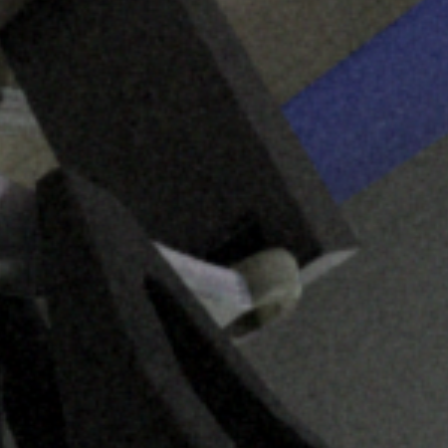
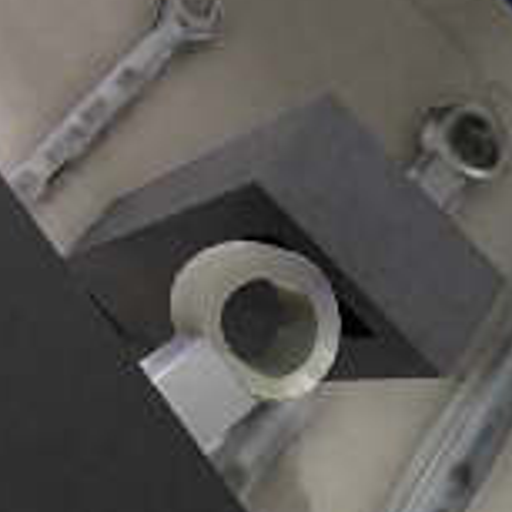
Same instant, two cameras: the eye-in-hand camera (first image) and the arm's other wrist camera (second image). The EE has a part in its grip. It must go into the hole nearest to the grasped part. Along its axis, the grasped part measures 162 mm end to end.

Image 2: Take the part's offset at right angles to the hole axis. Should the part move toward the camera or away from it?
away

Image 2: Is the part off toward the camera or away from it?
toward

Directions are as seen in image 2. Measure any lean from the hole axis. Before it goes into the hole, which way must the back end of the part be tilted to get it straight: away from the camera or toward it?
The back end must be tilted 6° toward the camera.

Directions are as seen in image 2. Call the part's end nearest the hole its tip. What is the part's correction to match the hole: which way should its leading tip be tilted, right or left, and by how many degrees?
Left, 13 degrees
